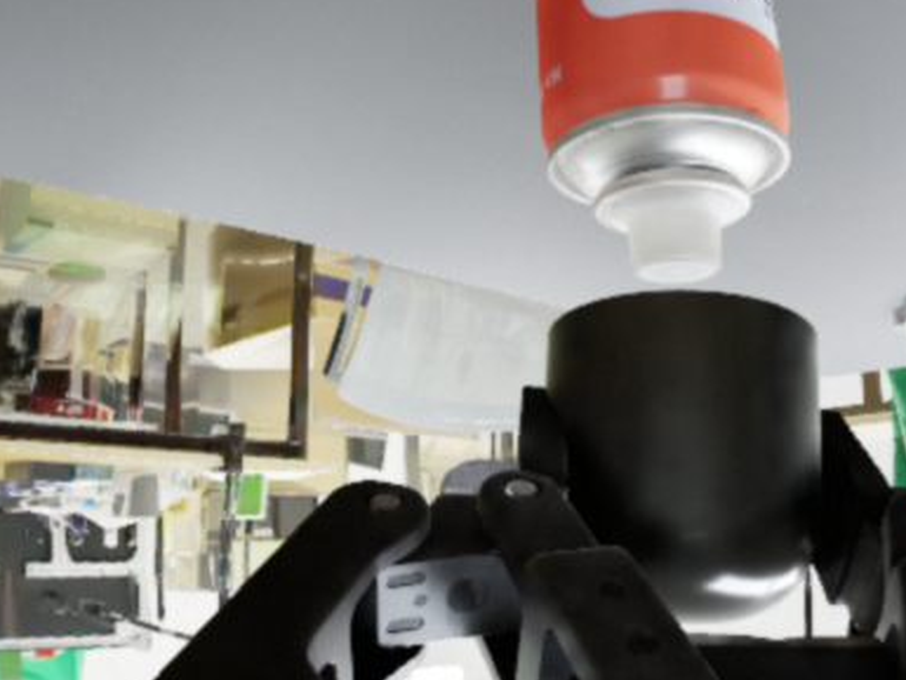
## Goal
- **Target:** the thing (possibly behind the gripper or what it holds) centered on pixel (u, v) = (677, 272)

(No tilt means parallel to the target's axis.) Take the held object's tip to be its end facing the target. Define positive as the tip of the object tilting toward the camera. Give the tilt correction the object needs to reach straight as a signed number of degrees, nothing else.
8

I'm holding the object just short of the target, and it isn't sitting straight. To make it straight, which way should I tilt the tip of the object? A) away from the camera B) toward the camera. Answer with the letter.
B

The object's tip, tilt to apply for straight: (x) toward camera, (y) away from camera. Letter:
x

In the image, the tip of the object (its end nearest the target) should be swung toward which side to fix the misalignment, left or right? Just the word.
left

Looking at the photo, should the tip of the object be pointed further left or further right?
It should be pointed further left.

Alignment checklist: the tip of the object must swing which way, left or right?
left

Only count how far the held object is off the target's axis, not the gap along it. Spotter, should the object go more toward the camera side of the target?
No

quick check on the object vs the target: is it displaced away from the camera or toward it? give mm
toward the camera, 3.8 mm

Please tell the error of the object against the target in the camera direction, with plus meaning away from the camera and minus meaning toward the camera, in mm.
-3.8 mm
